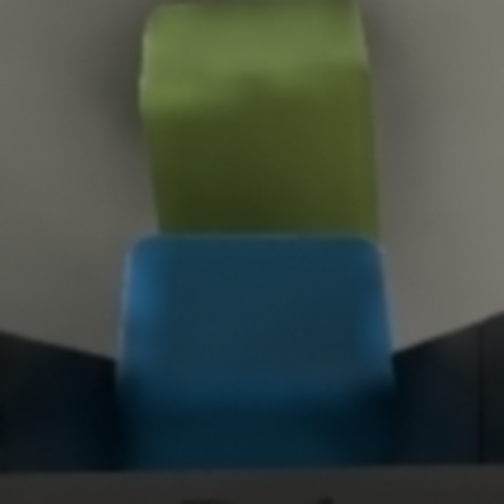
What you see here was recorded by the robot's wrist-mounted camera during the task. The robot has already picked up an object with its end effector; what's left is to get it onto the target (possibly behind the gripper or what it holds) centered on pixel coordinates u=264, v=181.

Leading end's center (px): (254, 322)
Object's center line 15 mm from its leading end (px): (255, 414)
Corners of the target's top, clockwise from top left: (142, 94), (366, 74), (378, 262), (167, 281)
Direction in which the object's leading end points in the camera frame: [-0.03, -0.56, 0.83]
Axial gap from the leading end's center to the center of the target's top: 21 mm
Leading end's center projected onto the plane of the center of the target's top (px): (250, 227)
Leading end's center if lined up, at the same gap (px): (269, 273)

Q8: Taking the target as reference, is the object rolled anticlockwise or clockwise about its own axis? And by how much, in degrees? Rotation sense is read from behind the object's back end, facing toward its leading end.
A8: 6° clockwise

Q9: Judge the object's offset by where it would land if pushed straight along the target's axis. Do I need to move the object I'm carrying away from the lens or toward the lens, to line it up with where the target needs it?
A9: I need to move it toward the lens.

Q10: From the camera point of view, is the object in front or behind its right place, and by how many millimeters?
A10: Behind, 6 mm

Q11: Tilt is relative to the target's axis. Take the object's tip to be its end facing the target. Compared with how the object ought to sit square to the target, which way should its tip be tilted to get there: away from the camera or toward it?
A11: Away from the camera

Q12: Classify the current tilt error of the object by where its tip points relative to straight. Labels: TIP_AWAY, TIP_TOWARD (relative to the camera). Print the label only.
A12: TIP_TOWARD

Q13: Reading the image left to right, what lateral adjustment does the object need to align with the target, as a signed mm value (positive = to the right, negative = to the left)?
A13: +2 mm

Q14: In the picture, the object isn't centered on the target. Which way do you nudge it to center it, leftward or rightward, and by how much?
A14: Rightward, 2 mm

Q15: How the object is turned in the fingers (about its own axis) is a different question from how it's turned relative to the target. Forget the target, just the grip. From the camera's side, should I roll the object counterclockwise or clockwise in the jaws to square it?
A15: counterclockwise

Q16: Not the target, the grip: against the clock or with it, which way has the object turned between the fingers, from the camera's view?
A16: with

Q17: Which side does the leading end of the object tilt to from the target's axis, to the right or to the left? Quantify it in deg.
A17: 1° right

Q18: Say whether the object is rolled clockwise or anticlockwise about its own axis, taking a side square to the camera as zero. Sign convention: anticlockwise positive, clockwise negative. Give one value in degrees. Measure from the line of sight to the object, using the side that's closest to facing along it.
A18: -1
